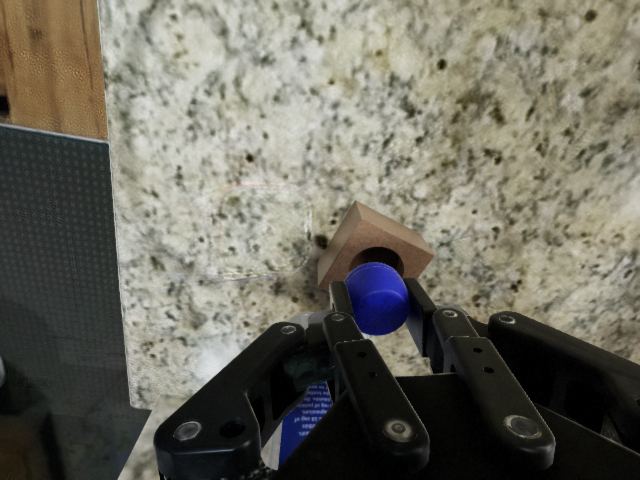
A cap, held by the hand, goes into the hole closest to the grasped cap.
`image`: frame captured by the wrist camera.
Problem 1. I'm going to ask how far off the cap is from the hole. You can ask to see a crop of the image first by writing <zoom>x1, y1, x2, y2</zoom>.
<zoom>310, 190, 440, 320</zoom>
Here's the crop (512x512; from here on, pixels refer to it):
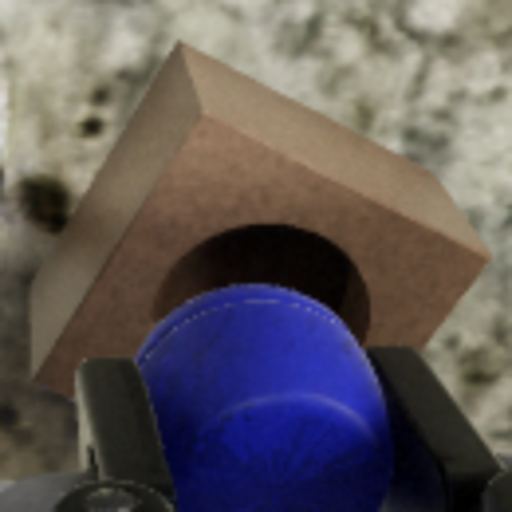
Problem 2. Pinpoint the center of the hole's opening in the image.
[260, 322]
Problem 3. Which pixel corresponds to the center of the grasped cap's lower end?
[242, 378]
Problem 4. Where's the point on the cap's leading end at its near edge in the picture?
[213, 284]
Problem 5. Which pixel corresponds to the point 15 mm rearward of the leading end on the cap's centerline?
[262, 447]
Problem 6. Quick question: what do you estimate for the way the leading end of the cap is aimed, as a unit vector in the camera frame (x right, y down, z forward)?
[-0.02, -0.43, 0.90]
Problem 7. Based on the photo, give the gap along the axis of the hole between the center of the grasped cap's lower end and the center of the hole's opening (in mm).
21.6
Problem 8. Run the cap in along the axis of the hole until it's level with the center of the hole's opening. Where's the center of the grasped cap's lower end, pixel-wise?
[219, 297]
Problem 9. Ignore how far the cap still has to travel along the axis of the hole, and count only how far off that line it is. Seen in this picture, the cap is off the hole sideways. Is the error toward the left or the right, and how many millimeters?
Toward the left, 4.6 mm
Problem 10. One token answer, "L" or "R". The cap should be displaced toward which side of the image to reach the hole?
R
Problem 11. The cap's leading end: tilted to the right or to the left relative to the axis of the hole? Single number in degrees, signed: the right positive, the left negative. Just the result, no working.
0
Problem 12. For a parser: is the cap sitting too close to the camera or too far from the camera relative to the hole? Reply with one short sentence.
It is too close to the camera.
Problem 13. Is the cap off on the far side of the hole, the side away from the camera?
No
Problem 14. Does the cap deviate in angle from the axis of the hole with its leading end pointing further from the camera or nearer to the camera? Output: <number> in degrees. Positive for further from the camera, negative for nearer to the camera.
-1
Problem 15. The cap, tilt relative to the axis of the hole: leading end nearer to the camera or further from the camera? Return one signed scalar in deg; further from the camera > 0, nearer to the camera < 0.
-1
